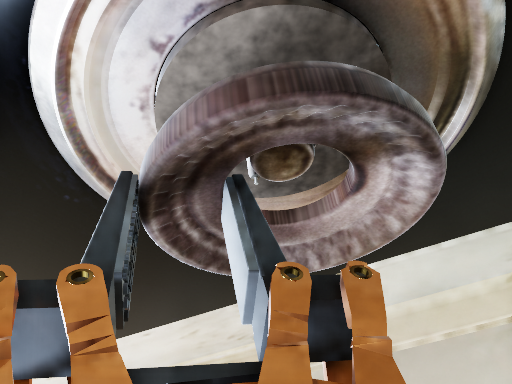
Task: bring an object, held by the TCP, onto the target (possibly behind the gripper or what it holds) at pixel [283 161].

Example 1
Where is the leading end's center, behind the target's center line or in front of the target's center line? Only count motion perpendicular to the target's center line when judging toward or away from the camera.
Behind
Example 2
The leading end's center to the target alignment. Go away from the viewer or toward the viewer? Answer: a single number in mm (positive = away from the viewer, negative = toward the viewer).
-2
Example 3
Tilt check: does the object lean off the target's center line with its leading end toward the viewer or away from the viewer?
Toward
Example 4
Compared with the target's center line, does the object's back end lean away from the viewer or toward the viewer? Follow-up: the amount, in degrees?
Away, 5°
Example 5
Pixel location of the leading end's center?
(286, 173)
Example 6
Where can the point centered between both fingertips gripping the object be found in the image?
(182, 198)
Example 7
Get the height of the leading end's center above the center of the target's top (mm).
5 mm
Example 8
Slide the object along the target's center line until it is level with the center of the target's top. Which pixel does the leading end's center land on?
(284, 165)
